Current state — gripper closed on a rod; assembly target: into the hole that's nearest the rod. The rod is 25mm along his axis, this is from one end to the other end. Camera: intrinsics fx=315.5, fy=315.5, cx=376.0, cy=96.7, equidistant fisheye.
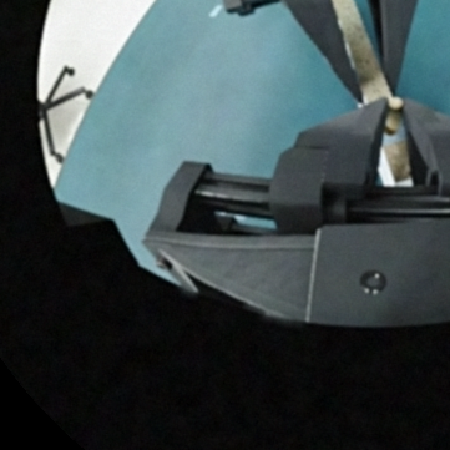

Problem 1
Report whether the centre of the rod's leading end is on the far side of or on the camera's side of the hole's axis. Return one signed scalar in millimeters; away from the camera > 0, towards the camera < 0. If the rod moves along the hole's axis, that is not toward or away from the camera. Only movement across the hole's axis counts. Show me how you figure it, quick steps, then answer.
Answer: Lower end at (393, 125), hole at (390, 130)
Gap along the axis ≈ 5.7 mm
Pushed straight in, it lands at (393, 129)
Its miss has a component of 1.1 px away from the camera
Scale that way ≈ 1.49 px/mm
Offset = 1.1 / 1.49 = 0.7 mm
Final answer: 0.7
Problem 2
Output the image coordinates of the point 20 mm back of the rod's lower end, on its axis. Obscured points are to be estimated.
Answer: (395, 107)
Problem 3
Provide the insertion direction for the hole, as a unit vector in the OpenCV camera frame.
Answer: [0.01, 0.54, 0.84]
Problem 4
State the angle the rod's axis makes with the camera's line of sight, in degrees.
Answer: 27°
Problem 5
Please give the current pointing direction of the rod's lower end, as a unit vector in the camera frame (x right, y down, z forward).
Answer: [0.00, 0.53, 0.85]
